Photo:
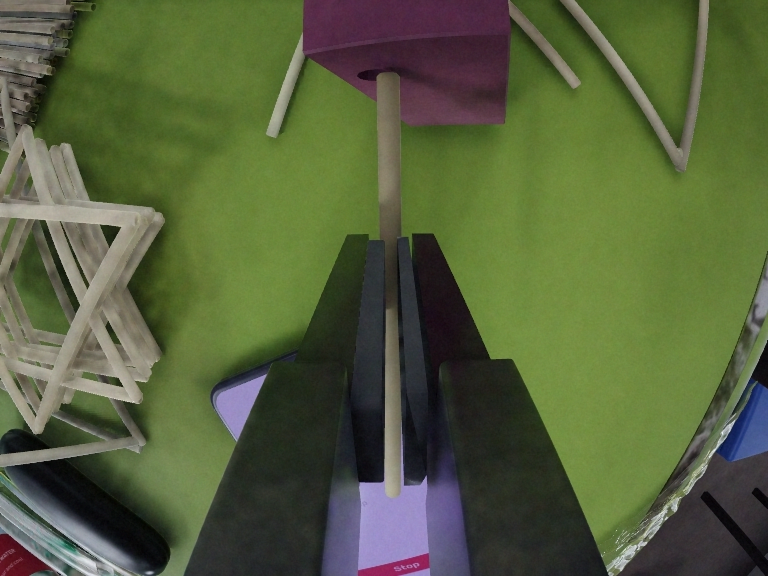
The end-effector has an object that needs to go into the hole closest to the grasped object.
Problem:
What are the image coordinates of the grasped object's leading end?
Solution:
(388, 73)

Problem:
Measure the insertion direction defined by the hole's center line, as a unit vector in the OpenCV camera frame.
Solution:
[-0.02, -0.97, -0.23]

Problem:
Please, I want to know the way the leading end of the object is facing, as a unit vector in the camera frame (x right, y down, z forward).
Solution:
[-0.02, -0.95, -0.32]

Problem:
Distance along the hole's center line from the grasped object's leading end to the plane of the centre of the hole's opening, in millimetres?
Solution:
1.2 mm

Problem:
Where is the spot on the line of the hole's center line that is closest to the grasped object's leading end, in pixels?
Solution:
(377, 81)

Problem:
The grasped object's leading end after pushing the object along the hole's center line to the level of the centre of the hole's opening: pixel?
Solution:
(387, 67)

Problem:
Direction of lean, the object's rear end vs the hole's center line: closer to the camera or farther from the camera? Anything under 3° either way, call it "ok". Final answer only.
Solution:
farther

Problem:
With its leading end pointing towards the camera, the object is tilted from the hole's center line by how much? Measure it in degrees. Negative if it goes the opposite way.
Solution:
5

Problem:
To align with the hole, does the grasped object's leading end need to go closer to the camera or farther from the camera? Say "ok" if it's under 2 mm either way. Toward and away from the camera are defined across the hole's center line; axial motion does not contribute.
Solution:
farther

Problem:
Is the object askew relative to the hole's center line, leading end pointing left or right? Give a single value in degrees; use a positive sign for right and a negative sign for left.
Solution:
0

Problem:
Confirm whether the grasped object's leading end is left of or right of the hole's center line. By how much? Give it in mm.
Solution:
1.9 mm right
